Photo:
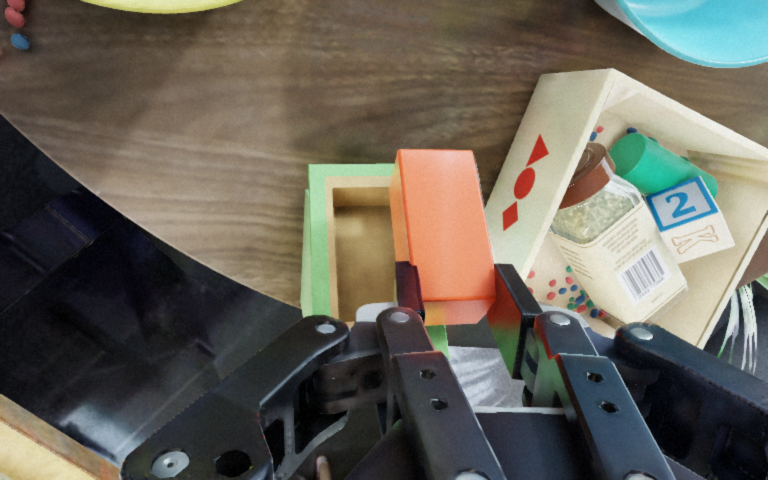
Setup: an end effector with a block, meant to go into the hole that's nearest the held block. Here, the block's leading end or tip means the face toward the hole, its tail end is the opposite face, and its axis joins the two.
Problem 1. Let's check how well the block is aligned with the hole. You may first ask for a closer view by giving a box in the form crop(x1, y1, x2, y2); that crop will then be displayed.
crop(330, 50, 690, 410)
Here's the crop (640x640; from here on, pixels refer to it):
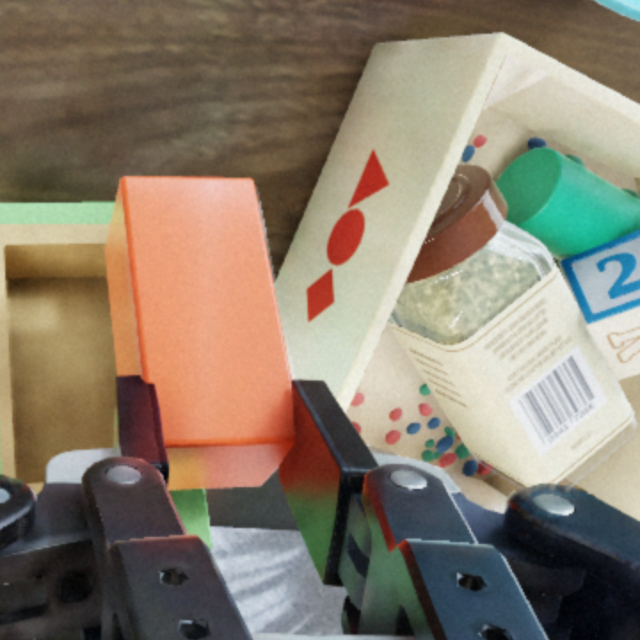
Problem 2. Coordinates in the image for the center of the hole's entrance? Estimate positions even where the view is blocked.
[75, 354]
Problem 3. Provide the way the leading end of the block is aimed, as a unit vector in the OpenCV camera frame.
[-0.14, 0.44, 0.89]
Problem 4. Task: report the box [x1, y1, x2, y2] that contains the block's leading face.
[103, 248, 262, 493]
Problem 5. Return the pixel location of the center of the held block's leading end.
[178, 361]
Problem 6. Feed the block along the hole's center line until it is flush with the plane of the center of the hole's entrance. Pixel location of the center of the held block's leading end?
[172, 373]
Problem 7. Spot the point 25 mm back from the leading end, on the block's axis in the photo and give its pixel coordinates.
[206, 310]
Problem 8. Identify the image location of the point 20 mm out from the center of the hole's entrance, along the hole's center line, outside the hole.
[83, 314]
